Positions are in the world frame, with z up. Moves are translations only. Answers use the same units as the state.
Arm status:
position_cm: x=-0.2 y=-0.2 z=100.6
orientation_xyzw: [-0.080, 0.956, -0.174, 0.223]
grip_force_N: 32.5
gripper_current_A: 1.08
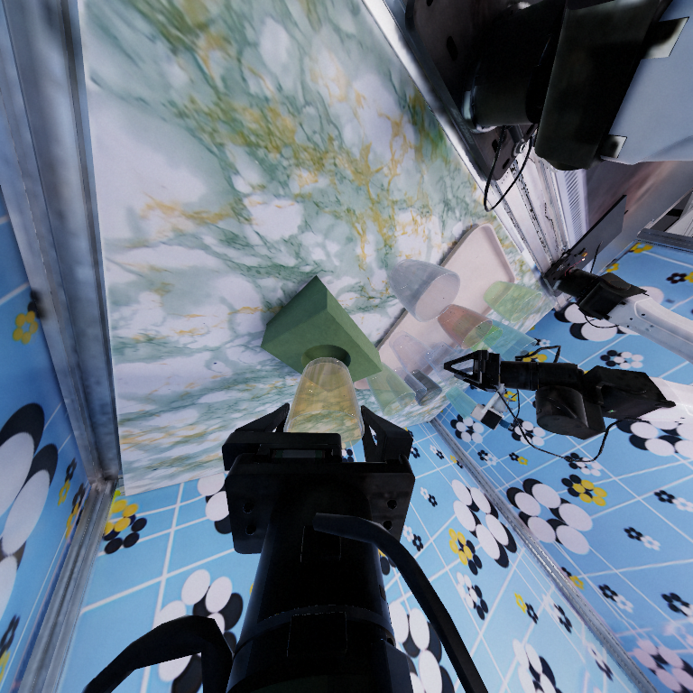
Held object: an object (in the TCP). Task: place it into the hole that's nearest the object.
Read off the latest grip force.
32.5 N
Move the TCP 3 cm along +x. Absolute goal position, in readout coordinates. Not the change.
x=2.8 y=-0.2 z=100.6
